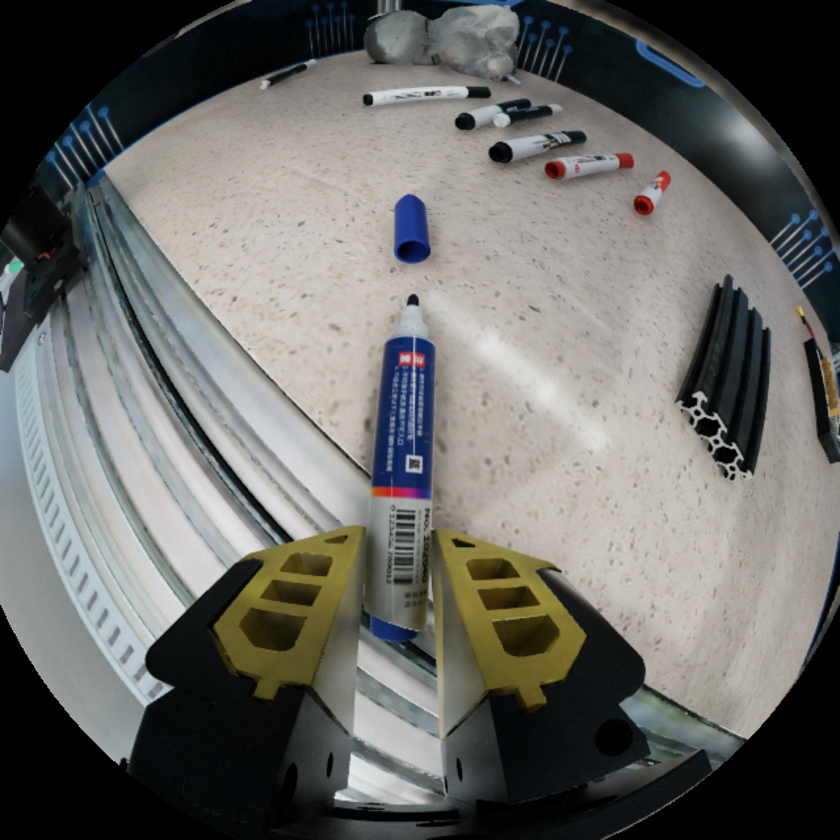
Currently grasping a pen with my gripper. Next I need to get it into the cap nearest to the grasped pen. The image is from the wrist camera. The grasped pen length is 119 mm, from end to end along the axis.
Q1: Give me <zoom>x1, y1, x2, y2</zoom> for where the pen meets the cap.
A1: <zoom>300, 220, 480, 400</zoom>
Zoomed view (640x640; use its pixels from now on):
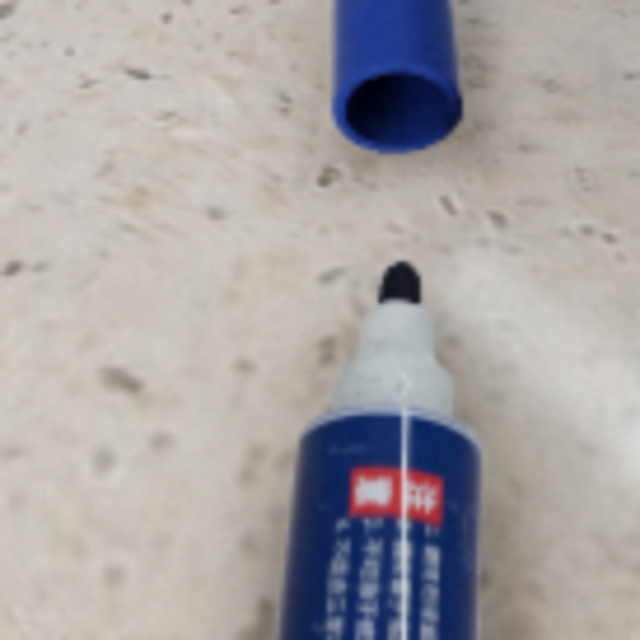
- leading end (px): [402, 264]
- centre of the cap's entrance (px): [397, 110]
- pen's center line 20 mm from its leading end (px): [391, 418]
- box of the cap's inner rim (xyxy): [344, 73, 450, 146]
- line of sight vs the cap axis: 44°
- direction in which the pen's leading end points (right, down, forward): [0.04, -0.96, 0.28]
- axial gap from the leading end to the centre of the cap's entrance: 23 mm
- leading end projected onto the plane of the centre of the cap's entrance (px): [394, 122]
